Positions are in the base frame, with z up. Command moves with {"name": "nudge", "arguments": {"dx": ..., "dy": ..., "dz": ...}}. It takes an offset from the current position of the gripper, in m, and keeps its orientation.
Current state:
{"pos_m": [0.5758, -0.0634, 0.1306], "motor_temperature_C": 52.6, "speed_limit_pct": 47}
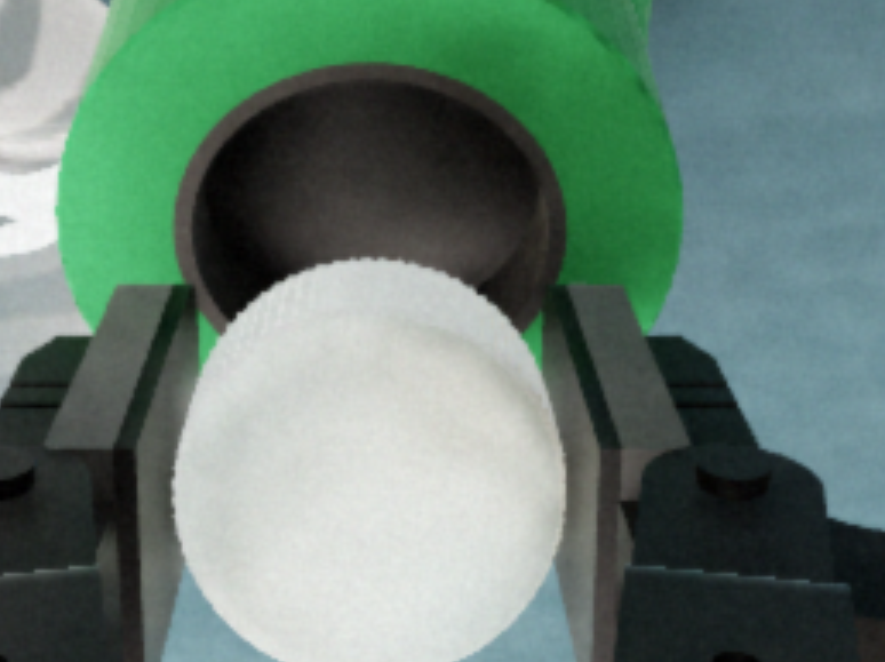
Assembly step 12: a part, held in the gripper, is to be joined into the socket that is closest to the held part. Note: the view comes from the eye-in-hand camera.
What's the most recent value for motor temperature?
52.6 C
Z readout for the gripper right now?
0.1306 m
